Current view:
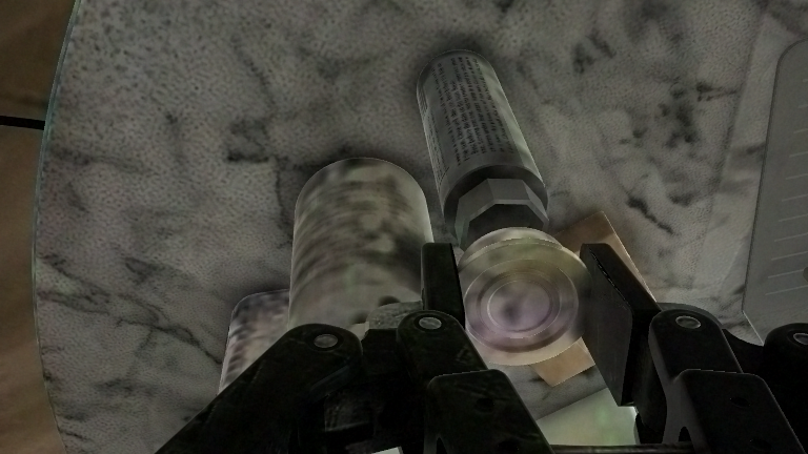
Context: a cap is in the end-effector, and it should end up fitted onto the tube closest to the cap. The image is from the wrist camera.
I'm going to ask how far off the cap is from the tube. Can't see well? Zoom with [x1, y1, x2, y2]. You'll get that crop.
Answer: [350, 130, 580, 360]
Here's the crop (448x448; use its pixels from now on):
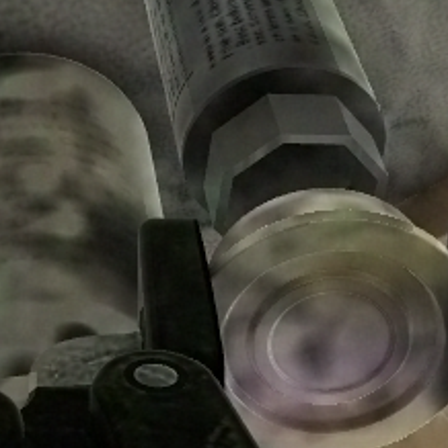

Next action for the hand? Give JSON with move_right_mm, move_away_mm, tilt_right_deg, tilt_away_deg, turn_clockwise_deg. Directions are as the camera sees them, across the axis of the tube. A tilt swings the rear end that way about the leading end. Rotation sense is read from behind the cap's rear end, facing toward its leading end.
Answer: {"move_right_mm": 1.1, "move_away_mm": -3.5, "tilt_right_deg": 3, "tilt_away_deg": 9, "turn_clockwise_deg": 0}
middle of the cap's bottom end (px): [317, 284]
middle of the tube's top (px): [300, 202]
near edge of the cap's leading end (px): [288, 191]
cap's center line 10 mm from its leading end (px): [328, 331]
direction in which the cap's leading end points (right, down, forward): [0.01, -0.51, 0.86]
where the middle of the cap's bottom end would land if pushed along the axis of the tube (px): [298, 224]
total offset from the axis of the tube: 3.7 mm
